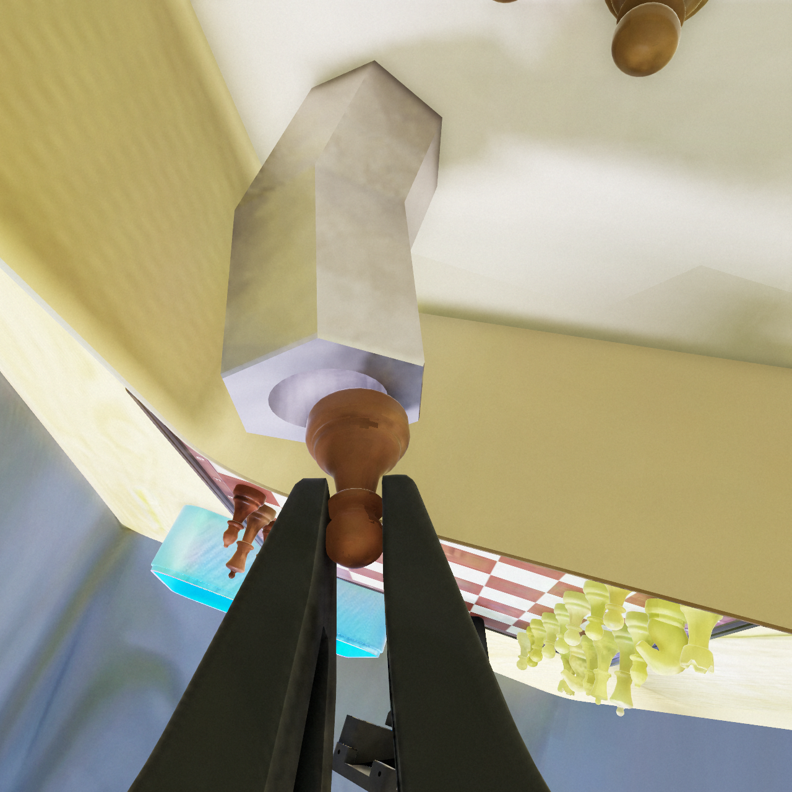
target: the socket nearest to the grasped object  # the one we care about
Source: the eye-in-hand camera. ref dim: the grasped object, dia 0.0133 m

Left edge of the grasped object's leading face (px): (306, 423)
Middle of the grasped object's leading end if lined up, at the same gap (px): (329, 422)
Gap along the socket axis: 3 mm
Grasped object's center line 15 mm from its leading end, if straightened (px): (364, 535)
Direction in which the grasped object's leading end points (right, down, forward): [-0.04, -0.70, 0.71]
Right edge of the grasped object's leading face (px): (408, 422)
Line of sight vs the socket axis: 59 degrees
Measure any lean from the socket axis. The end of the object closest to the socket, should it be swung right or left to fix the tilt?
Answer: It should be swung left.
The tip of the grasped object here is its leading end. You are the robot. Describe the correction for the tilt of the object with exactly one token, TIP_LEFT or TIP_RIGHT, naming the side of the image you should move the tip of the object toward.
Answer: TIP_LEFT
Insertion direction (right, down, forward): [-0.08, -0.86, 0.51]
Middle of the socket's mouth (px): (328, 401)
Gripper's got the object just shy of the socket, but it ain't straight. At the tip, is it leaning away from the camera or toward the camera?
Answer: Away
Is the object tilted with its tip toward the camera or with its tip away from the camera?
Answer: It's tilted 15° with its tip away from the camera.
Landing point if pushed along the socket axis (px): (356, 402)
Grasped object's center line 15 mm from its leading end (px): (357, 521)
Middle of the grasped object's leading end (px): (358, 422)
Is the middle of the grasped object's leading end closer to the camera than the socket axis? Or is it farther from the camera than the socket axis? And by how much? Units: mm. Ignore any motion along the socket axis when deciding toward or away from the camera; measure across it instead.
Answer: 0 mm
